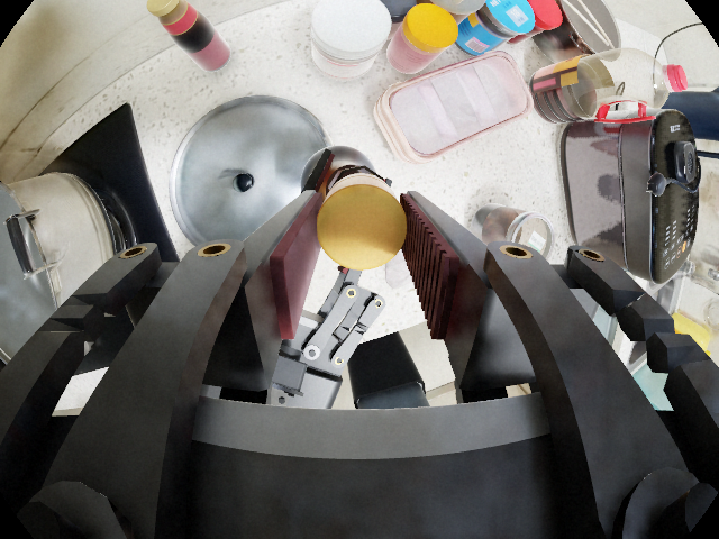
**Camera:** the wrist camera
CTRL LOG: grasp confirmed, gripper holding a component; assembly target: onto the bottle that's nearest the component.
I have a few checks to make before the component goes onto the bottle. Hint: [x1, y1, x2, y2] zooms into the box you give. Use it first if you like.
[280, 110, 440, 270]
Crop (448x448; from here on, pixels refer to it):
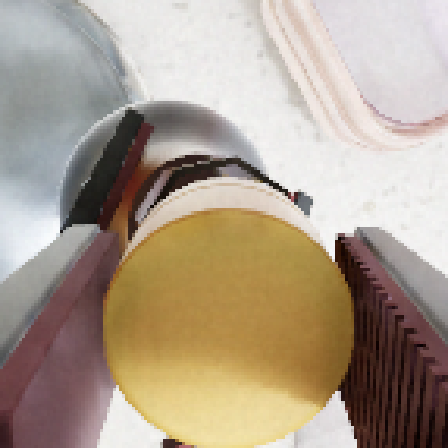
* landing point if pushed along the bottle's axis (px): [222, 271]
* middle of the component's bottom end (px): [226, 275]
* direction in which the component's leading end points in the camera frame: [0.00, -0.45, 0.89]
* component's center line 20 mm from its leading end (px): [227, 310]
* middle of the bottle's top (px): [222, 236]
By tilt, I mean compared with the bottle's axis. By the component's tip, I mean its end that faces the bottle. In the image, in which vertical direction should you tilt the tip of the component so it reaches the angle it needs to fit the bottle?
Down
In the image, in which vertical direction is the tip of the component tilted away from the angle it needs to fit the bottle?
Up
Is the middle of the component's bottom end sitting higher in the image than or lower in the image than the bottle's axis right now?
lower
